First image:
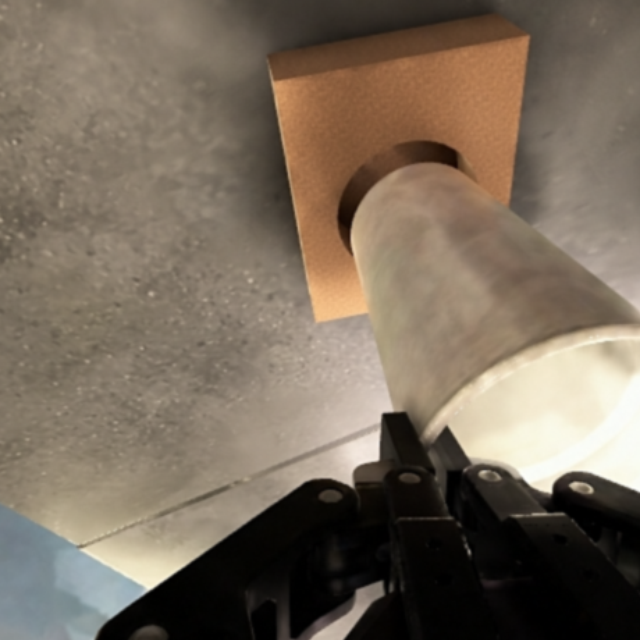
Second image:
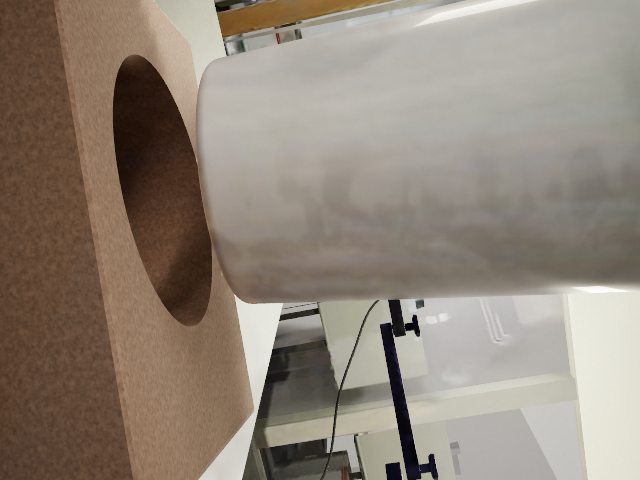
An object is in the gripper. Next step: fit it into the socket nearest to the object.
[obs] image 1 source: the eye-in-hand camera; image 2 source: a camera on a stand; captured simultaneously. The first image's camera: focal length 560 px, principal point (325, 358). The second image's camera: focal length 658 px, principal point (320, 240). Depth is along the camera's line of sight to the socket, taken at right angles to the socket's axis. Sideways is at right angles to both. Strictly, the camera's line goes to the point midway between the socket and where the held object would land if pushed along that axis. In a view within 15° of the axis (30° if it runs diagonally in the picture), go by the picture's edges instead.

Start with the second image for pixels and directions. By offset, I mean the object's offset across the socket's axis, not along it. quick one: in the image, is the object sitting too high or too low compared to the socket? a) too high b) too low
b
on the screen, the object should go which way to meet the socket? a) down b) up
b
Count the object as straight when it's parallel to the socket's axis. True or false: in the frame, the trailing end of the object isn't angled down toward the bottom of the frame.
False
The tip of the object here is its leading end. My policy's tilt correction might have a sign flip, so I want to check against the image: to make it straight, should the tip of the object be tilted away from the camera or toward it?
The tip should be tilted toward the camera.
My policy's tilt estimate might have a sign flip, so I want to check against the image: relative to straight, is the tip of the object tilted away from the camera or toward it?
The tip is tilted away from the camera.
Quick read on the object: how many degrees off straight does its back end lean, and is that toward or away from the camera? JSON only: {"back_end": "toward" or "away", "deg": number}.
{"back_end": "toward", "deg": 2}
